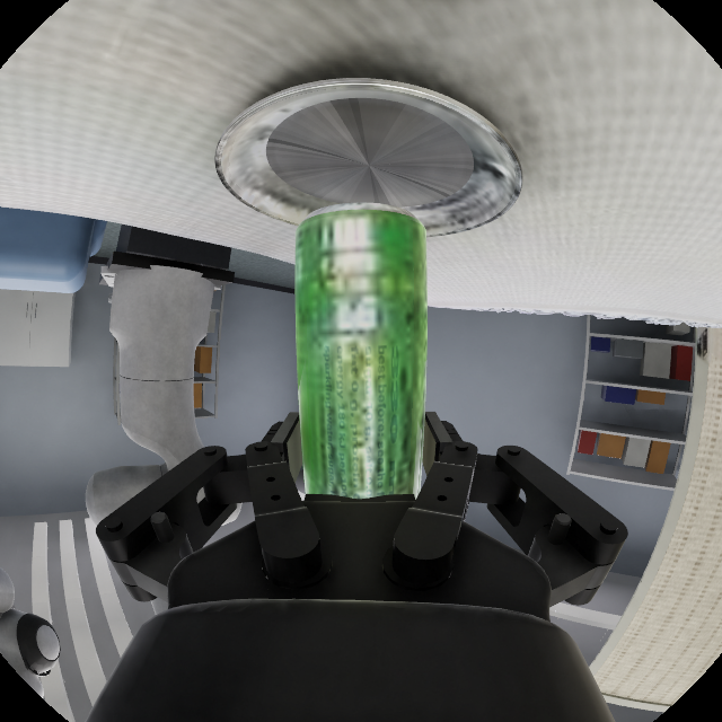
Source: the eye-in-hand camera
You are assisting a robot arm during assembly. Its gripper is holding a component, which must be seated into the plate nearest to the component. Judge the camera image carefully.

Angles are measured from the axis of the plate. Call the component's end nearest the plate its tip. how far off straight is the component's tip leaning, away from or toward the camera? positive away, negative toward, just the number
-6°
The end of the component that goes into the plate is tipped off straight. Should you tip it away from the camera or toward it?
away
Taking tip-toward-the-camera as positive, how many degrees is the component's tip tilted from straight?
6 degrees
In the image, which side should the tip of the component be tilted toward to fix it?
Right
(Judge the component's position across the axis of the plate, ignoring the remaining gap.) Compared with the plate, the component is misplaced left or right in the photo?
Left
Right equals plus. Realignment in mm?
1.5 mm
